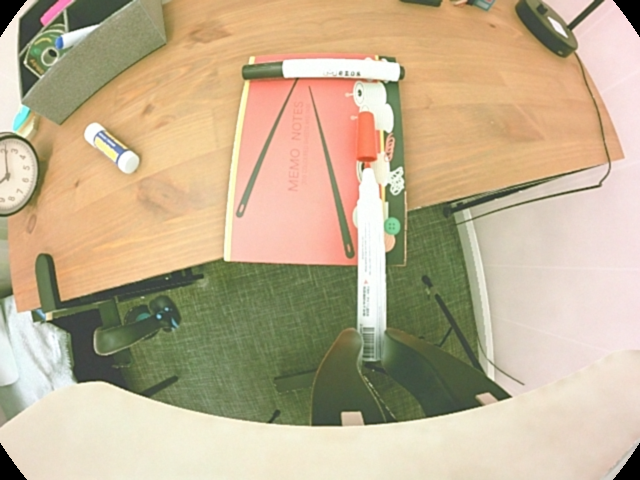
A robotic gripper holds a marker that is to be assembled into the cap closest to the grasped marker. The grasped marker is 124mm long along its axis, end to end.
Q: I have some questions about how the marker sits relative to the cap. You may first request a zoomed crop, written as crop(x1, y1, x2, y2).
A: crop(310, 120, 410, 220)
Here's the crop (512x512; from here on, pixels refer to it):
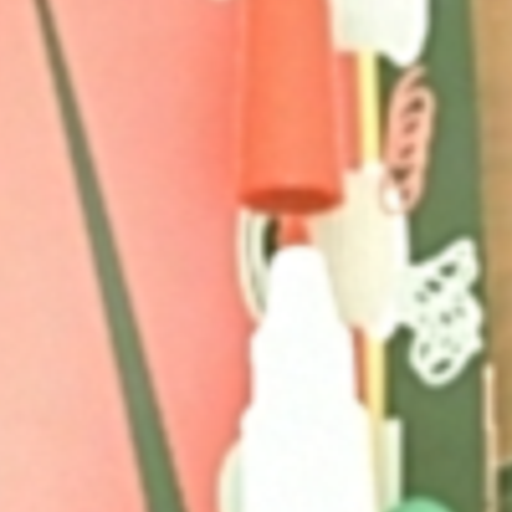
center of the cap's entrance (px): (290, 200)
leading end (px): (294, 224)
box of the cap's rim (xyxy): [245, 185, 335, 214]
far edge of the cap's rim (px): (290, 214)
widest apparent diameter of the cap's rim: 90 px
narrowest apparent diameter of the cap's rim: 29 px
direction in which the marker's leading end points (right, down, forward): [0.03, -0.96, 0.29]
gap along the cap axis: 4.0 mm
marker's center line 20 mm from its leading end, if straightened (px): (294, 369)
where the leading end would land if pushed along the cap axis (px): (294, 196)
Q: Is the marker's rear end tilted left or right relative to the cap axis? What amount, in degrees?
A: 3° right
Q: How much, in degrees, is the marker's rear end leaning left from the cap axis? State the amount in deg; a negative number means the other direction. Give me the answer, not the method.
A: -3
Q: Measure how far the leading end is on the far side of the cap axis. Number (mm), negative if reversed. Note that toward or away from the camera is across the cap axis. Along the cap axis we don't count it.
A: -1.9
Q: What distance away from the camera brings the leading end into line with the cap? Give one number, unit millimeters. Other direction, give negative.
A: 1.9
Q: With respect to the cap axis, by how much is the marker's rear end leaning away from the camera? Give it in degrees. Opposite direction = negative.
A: -15
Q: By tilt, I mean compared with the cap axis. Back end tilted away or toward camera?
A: toward
